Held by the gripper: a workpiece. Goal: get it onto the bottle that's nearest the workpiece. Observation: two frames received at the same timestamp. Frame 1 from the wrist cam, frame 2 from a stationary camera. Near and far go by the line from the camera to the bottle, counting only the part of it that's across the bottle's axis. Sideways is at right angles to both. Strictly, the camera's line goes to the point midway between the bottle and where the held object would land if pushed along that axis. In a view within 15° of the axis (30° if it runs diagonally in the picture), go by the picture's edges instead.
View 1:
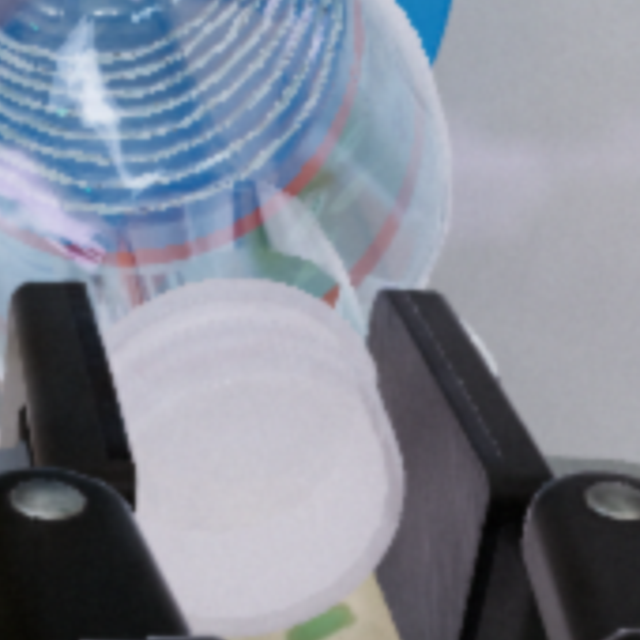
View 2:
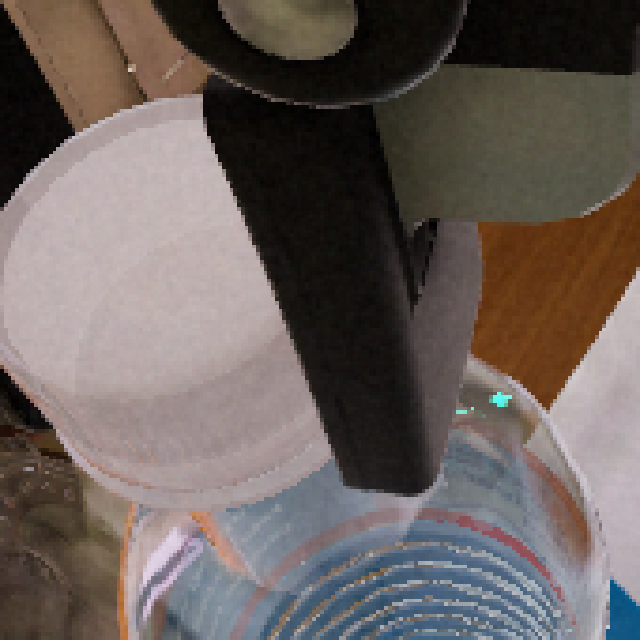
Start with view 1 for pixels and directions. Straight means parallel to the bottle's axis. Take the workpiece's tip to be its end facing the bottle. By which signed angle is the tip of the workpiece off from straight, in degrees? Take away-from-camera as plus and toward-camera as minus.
-2°
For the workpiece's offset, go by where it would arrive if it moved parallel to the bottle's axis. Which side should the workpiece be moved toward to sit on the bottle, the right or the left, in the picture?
right
